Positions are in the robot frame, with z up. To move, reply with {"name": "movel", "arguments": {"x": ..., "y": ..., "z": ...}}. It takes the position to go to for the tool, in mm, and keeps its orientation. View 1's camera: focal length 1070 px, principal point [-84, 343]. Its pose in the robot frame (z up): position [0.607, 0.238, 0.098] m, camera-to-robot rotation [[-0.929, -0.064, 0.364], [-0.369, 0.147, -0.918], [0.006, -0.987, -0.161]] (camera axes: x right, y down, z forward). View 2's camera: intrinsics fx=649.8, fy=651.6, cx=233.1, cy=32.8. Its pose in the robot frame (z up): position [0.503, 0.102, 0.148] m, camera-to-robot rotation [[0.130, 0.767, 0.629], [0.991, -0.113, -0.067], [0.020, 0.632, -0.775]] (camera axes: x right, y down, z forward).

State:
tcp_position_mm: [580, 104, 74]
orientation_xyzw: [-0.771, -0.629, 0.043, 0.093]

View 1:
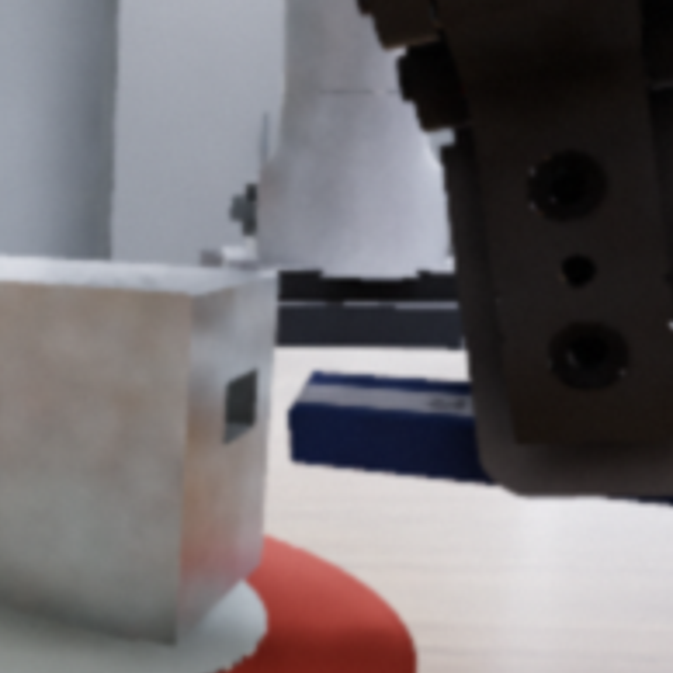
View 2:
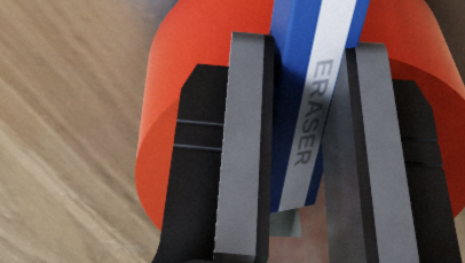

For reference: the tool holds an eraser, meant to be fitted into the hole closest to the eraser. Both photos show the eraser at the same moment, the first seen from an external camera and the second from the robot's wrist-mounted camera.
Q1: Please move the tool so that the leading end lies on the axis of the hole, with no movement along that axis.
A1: {"name": "movel", "arguments": {"x": 580, "y": 102, "z": 74}}
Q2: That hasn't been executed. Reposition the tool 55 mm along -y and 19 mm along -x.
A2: {"name": "movel", "arguments": {"x": 561, "y": 49, "z": 74}}
